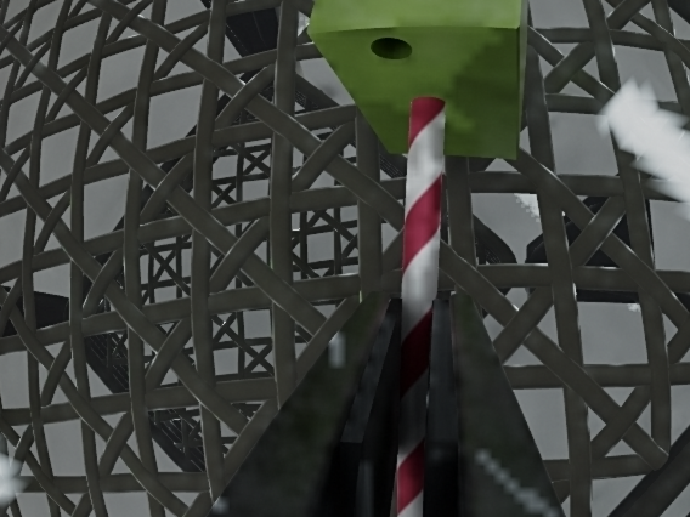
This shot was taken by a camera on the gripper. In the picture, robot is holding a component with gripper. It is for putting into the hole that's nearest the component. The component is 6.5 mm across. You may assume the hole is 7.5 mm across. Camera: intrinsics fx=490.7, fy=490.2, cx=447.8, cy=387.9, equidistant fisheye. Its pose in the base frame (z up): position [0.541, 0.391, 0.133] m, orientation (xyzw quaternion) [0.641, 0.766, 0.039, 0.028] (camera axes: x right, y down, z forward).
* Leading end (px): (428, 102)
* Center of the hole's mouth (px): (391, 48)
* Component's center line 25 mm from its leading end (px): (422, 227)
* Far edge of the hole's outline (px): (390, 59)
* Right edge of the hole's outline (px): (412, 51)
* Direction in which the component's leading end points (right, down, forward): [0.04, -0.98, -0.19]
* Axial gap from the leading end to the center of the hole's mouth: 6.7 mm
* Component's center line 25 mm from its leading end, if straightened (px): (412, 224)
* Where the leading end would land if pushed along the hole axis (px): (432, 74)
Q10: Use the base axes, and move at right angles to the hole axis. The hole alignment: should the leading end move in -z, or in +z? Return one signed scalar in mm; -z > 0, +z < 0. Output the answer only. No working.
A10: -8.7
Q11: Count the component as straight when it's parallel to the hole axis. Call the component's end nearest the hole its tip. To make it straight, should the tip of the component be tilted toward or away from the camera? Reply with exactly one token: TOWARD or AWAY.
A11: AWAY
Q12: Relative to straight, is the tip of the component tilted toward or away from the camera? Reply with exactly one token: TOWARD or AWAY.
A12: TOWARD
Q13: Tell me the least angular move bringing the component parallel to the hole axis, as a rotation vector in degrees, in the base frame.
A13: [0, -6, -4]
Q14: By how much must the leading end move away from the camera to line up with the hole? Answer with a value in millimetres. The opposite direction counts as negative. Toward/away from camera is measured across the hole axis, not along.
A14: -7.6
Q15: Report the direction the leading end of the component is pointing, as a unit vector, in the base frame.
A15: [-0.99, -0.14, 0.10]
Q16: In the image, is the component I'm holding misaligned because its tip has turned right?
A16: No
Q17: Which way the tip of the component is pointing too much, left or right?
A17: It points too much to the left.
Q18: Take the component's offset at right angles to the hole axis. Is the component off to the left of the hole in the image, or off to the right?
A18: It's off to the right.
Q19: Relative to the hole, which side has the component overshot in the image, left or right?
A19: Right
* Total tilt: 7 deg
